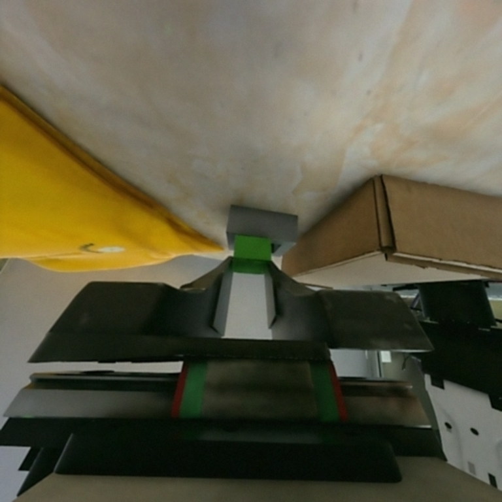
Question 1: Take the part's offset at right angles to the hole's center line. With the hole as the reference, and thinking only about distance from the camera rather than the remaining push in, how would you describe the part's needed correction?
Further from the camera

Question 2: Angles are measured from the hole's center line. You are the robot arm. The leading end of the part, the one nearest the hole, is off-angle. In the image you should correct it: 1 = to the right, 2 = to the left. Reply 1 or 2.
1

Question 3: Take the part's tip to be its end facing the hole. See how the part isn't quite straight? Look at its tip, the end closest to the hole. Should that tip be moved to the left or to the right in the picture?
Right

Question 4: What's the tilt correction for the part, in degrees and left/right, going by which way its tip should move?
5° right

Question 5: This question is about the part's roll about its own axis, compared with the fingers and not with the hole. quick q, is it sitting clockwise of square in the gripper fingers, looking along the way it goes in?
yes

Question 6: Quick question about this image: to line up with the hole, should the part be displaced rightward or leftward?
It should be displaced rightward.

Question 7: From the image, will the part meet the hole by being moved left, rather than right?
No

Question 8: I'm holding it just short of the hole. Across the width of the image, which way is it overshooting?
To the left.

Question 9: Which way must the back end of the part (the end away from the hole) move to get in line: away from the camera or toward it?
Away from the camera

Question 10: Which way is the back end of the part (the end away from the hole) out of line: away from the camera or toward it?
Toward it

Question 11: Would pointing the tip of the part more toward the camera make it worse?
No
